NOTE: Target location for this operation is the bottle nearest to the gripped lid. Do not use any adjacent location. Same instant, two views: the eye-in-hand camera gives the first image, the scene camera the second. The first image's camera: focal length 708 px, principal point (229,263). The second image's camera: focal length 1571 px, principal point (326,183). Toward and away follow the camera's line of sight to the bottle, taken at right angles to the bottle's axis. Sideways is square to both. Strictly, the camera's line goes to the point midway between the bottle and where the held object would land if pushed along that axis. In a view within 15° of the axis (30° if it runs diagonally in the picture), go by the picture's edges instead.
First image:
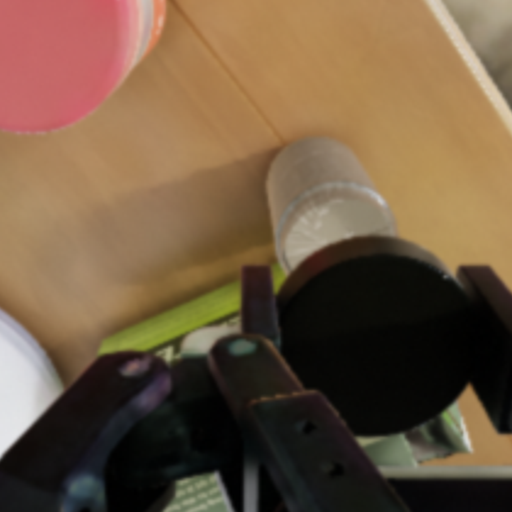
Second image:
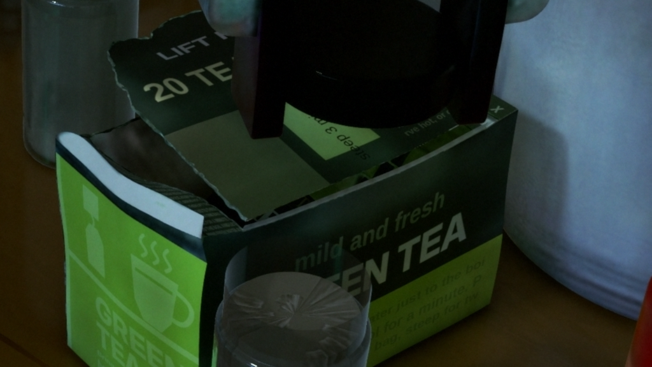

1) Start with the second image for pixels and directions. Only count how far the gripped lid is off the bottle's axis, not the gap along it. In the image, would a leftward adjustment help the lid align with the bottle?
Yes
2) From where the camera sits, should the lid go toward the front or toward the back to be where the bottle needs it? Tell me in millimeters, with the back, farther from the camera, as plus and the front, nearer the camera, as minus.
+9.1 mm
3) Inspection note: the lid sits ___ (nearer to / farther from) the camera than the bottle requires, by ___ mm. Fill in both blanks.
Nearer to, 9.1 mm
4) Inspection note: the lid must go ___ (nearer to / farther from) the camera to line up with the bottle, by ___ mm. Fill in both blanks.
Farther from, 9.1 mm
